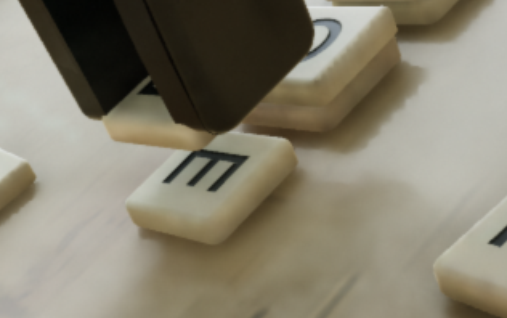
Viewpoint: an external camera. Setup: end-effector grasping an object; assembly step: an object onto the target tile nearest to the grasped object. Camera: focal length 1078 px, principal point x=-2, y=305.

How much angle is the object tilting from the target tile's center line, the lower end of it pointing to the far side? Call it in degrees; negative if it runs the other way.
-1

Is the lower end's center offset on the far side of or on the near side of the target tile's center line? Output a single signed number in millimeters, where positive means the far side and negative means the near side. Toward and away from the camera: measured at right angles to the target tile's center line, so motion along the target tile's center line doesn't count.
0
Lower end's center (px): x=195, y=104
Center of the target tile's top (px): x=202, y=170
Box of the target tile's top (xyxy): [117, 123, 293, 224]
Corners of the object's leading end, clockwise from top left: x=107, y=141, x=191, y=62, x=289, y=65, x=201, y=153
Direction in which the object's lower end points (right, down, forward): [0.48, 0.72, 0.51]
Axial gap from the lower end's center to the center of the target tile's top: 10 mm
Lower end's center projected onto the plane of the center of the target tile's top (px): x=223, y=162
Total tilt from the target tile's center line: 1°
